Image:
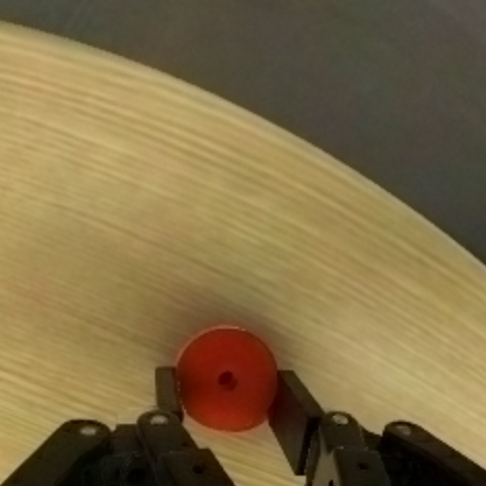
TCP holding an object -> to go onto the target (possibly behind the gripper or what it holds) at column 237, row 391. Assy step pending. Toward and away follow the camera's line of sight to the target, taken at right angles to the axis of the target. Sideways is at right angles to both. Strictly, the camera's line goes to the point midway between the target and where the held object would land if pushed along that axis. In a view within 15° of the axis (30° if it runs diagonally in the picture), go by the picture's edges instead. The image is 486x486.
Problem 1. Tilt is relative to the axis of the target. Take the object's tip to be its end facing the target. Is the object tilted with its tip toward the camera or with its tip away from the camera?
It's tilted 8° with its tip away from the camera.
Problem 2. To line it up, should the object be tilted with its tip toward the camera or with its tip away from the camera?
Tilt it 8° with its tip toward the camera.
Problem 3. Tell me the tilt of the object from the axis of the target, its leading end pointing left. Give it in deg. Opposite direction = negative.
6
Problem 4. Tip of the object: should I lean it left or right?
Right.
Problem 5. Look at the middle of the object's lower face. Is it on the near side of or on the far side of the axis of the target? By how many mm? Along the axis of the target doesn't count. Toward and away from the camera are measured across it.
near side, 13 mm
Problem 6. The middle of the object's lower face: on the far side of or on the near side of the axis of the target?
near side
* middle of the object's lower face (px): (223, 375)
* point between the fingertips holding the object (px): (222, 391)
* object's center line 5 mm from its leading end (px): (225, 378)
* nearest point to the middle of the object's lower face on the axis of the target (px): (242, 402)
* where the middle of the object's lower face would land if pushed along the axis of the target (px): (219, 366)
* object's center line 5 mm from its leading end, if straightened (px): (225, 380)
